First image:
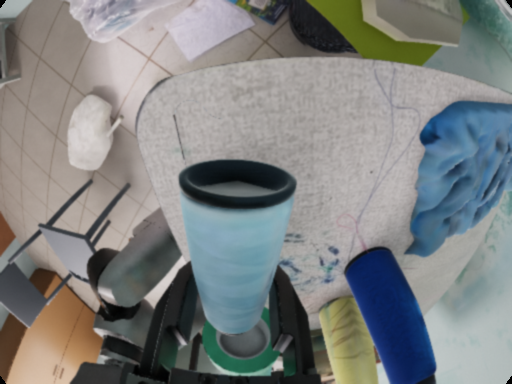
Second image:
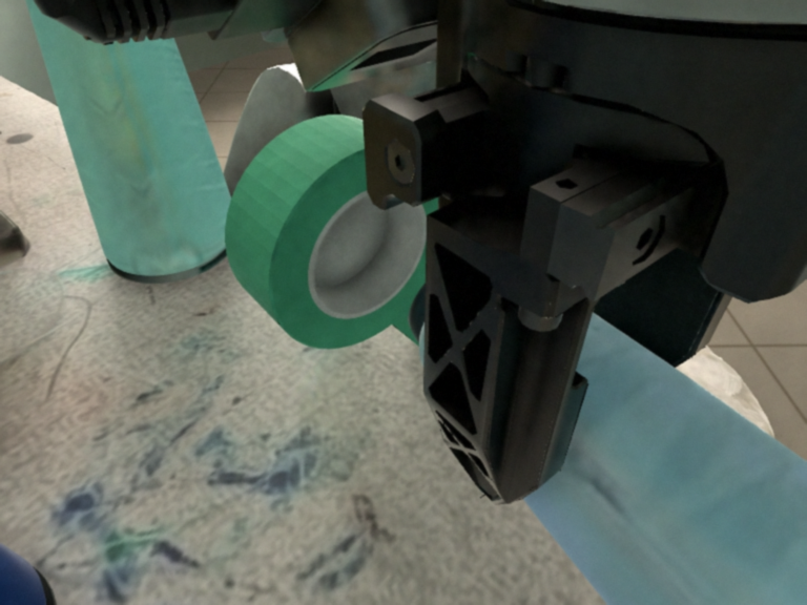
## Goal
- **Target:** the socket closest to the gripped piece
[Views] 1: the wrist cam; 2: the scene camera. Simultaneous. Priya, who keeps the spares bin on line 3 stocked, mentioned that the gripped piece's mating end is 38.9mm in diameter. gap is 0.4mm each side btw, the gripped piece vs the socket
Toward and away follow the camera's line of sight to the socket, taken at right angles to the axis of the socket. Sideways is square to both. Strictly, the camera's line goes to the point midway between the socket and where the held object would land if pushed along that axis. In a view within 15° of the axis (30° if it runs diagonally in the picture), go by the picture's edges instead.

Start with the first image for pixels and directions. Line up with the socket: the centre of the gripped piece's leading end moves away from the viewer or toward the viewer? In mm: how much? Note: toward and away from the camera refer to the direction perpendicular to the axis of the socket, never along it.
3.5 mm toward

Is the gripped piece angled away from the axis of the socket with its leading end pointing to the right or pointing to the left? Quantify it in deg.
2.1 degrees left

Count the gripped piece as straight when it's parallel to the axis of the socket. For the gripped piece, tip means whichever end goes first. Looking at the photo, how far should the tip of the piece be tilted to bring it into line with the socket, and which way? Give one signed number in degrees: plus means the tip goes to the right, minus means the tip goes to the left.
2.1°

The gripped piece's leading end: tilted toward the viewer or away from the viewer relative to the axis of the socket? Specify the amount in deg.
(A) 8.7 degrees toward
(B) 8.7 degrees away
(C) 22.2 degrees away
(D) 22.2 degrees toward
A

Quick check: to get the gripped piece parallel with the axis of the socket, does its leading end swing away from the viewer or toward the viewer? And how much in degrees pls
8.7 degrees away
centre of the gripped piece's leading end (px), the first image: (232,319)
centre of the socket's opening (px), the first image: (243,334)
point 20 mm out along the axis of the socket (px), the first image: (243,325)
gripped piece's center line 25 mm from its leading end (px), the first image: (233,299)
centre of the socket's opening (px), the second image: (371,255)
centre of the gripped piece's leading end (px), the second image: (446,292)
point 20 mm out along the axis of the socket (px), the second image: (416,289)
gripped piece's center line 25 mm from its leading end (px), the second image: (510,353)
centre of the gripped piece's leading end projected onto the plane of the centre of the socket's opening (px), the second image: (392,254)
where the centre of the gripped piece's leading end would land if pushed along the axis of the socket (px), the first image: (233,331)

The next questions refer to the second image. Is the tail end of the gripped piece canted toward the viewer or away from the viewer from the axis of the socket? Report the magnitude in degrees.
5.8 degrees away

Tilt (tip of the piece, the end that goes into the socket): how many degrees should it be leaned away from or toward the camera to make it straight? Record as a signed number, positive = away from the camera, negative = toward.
5.8°

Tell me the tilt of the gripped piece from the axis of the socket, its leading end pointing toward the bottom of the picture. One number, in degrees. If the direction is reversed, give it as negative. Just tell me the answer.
-6.8

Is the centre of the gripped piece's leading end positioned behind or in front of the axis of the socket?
behind

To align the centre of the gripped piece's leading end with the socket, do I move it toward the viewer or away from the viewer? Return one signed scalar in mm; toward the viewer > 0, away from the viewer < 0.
7.2
